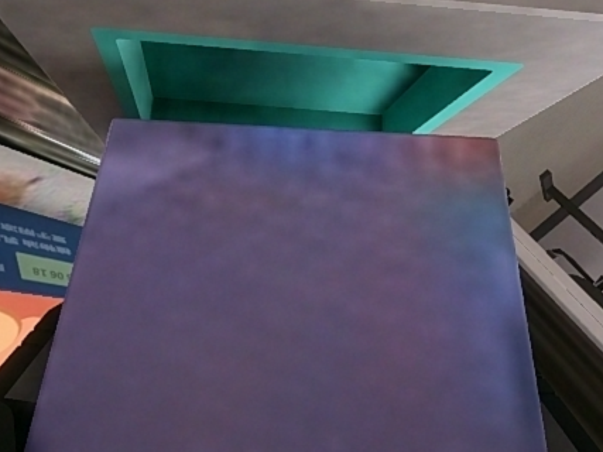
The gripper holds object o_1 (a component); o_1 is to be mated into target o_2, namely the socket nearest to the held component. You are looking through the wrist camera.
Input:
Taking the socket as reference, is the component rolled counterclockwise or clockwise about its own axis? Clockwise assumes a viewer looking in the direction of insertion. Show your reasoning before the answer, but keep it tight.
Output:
Across its leading end, its midline runs from (132, 192) to (448, 210)
Matched to the socket, that would run from (129, 186) to (443, 216)
So it's rolled about 5° counterclockwise
Answer: Counterclockwise
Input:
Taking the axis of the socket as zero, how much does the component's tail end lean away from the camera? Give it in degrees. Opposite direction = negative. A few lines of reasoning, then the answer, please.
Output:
If it were straight, the component would be seen about 81° from end-on
It's seen about 67° from end-on
Its tail end leans 81 - 67 = 14° toward the camera, so its leading end points away from the camera
Answer: -14
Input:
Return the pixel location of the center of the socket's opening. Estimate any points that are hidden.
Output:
(281, 112)
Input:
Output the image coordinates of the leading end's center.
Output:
(288, 201)
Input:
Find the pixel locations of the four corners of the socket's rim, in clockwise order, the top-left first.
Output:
(96, 36), (493, 70), (390, 156), (148, 138)
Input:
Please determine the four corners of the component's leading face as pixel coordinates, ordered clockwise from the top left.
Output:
(91, 114), (499, 136), (415, 257), (158, 241)
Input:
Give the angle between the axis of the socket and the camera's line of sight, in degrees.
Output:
72 degrees
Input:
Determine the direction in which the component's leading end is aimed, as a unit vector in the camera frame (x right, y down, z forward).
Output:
[0.06, -0.85, 0.52]
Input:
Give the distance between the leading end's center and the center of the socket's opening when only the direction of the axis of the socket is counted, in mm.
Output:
21.3 mm
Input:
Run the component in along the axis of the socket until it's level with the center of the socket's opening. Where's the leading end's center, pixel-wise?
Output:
(293, 112)
